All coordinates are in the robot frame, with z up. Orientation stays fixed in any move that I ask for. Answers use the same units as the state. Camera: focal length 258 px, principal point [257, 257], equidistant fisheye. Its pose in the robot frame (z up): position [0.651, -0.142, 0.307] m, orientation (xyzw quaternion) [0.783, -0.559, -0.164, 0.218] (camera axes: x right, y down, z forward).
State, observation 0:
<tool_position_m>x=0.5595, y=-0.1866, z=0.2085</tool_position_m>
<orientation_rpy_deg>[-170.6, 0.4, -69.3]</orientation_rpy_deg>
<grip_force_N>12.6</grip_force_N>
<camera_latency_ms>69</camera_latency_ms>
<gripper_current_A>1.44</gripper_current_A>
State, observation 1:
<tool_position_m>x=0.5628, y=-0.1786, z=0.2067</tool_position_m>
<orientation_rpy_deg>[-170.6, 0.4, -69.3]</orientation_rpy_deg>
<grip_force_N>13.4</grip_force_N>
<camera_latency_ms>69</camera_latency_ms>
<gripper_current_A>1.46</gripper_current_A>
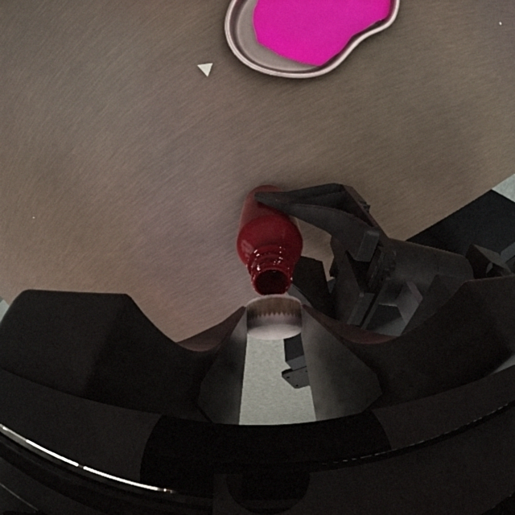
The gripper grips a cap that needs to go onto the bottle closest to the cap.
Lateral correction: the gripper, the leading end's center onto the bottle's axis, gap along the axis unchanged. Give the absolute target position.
x=0.5580, y=-0.1806, z=0.2067

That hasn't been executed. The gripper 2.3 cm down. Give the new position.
x=0.5628, y=-0.1786, z=0.1837

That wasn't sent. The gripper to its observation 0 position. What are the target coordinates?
x=0.5595, y=-0.1866, z=0.2085
